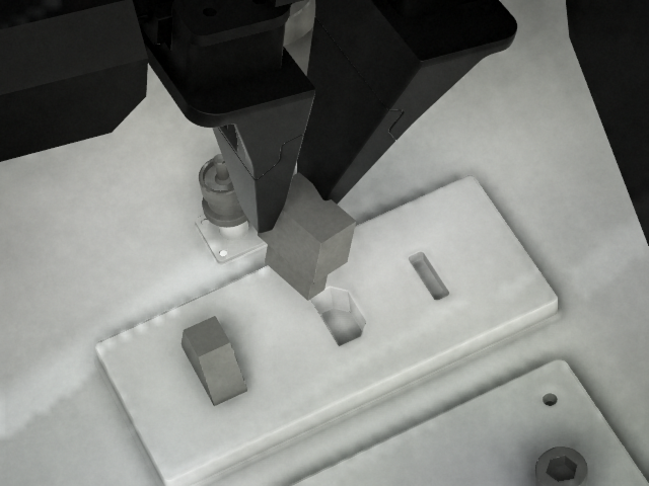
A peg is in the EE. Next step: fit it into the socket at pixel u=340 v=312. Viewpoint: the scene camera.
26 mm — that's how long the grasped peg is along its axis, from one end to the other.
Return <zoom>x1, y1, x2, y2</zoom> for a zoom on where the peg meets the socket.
<zoom>210, 170, 470, 430</zoom>
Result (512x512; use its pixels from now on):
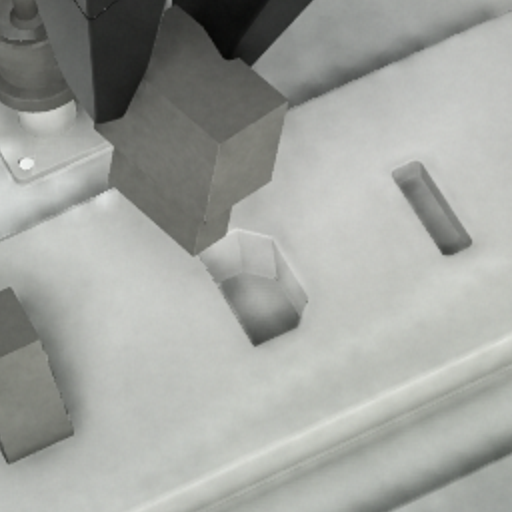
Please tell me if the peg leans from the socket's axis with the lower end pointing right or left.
left
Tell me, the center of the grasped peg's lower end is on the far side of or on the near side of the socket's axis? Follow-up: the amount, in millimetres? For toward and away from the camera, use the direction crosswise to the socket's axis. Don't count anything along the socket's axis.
4.7 mm to the near side
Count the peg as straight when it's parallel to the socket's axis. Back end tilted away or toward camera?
away
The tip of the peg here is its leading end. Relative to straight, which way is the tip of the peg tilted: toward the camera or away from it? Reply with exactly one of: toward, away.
toward
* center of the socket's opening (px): x=257, y=280
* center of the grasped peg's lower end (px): x=172, y=204
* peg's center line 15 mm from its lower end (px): x=186, y=129
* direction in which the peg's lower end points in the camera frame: [-0.13, 0.66, 0.74]
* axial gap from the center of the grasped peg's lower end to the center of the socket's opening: 27.8 mm
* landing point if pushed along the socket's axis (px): x=191, y=319
